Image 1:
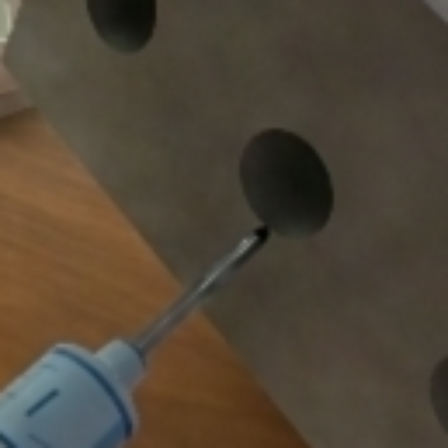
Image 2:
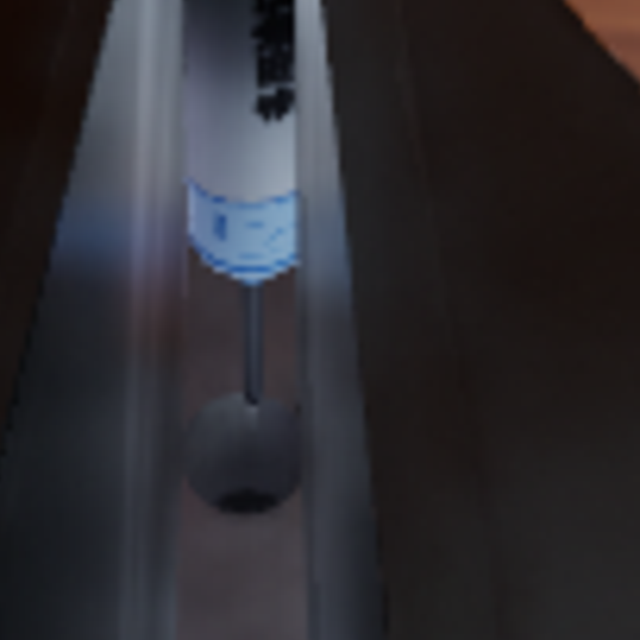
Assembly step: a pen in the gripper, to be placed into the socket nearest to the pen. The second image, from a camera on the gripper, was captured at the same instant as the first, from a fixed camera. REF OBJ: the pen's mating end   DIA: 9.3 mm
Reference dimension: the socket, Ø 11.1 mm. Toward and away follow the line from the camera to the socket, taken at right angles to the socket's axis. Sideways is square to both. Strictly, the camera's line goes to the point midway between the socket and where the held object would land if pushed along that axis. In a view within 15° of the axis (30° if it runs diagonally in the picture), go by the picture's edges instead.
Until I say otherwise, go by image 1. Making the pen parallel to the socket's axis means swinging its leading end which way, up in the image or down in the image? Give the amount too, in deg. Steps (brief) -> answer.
Leading end at (266, 230)
20 mm back along its center line: (125, 361)
If it were straight, that would be at (111, 315)
The difference has a component of 48.1 px down in the image
At about 12.5 px/mm, that's 48.1 / 12.5 = 3.8 mm
Its rear end leans asin(3.8 / 20) = 11° that way, so its leading end points up in the image
Answer: down, 11 degrees
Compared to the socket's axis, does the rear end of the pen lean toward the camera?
no
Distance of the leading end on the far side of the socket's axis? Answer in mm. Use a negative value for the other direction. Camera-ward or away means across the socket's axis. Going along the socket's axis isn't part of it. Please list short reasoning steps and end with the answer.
Image 1: leading end at (266, 230), socket at (284, 184)
Image 2: leading end at (254, 401), socket at (244, 452)
Let g be the gap along the axis, d the offset away from image 1's camera, and s the offset downward in image 1
s ≈ 3.0 mm
In image 1 it looks 3.5 mm out along the axis: 0.68 g + 0.73 d - 0.02 s = 3.5
In image 2 it looks 0.9 mm across the axis (right is positive): 0.9 d - 0.44 s = 0.9
Solving: g = 2.6 mm, d = 2.5 mm
Answer: 2.5
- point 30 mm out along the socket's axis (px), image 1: (32, 312)
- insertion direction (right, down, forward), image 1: [0.69, -0.29, 0.66]
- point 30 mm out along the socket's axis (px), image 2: (241, 315)
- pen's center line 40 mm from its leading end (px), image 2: (248, 76)
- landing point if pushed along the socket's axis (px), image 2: (254, 411)
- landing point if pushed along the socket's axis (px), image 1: (282, 221)
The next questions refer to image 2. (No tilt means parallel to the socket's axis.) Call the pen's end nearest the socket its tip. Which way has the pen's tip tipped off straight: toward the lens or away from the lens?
Toward the lens, by 12°.
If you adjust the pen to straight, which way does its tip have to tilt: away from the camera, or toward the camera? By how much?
Away from the camera, 12 degrees
